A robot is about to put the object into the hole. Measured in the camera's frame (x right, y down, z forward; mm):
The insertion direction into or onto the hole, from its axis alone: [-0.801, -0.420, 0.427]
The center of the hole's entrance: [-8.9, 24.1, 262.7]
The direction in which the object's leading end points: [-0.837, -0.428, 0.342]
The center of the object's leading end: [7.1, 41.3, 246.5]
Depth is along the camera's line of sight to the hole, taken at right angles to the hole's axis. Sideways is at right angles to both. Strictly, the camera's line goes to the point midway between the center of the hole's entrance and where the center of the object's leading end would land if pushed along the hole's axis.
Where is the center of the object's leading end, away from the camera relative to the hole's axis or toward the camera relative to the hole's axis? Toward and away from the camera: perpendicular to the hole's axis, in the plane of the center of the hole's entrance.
Toward

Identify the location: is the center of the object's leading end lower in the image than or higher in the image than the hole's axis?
Lower

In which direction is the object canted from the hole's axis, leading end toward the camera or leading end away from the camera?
Toward
